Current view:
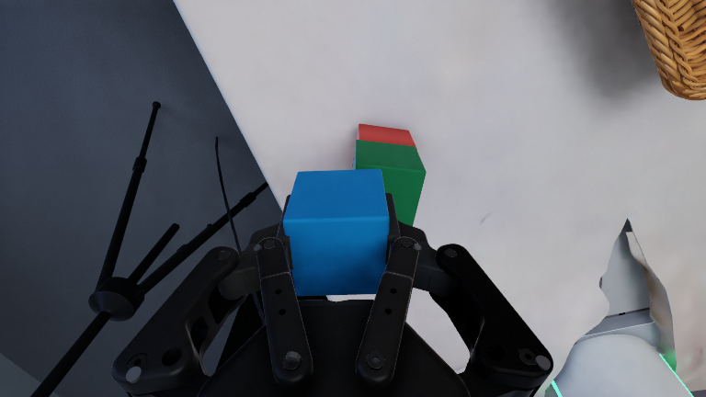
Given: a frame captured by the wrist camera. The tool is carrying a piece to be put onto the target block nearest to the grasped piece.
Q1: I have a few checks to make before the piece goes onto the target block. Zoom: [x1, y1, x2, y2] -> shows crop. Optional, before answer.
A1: [210, 10, 490, 290]
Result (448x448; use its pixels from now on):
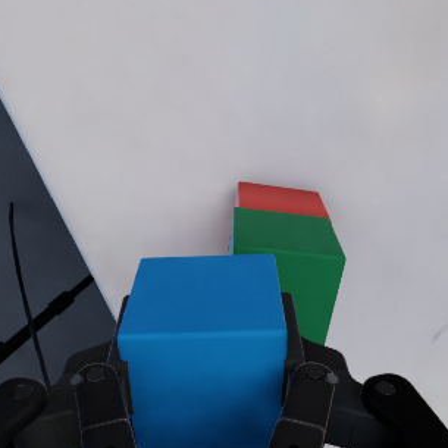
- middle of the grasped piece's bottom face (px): (211, 312)
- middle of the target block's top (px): (282, 299)
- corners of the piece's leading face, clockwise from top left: (139, 256), (274, 252), (273, 361), (155, 365)
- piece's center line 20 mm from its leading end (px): (209, 343)
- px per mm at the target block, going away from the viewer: 1.9
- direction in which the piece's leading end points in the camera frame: [0.00, -0.53, 0.85]
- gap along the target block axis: 36 mm
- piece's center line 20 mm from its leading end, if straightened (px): (209, 341)
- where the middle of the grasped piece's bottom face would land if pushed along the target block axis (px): (213, 270)

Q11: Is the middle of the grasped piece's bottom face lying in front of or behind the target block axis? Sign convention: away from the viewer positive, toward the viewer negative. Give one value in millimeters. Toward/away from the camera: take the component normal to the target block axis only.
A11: -18

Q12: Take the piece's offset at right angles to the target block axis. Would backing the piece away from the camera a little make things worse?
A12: No

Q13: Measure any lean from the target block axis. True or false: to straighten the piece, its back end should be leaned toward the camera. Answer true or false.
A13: true

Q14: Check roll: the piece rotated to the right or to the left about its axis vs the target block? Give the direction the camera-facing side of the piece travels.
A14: left

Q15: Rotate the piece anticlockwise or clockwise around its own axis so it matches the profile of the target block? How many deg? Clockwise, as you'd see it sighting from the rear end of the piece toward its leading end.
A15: 9° clockwise

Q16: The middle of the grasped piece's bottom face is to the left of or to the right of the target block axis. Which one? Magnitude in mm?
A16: 30 mm left

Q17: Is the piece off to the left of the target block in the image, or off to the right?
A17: It's off to the left.
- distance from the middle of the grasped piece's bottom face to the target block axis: 35 mm
